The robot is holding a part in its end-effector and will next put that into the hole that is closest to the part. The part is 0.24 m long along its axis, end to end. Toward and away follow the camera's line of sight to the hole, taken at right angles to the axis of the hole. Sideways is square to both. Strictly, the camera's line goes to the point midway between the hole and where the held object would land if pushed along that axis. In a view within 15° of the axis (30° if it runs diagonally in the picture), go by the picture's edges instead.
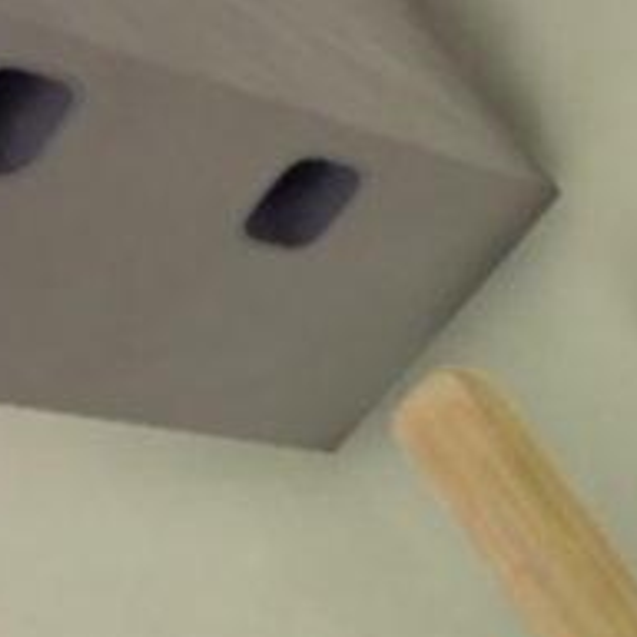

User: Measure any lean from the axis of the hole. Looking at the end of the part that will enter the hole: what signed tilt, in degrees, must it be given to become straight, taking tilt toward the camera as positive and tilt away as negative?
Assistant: -2°
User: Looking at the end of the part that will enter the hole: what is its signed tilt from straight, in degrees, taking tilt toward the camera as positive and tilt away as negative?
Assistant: 2°
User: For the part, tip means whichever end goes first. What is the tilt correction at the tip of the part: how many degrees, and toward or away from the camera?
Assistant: 2° away from the camera
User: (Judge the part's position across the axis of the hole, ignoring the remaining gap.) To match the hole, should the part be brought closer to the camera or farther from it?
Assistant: Farther
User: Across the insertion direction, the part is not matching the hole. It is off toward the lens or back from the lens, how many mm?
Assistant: Toward the lens, 8 mm.
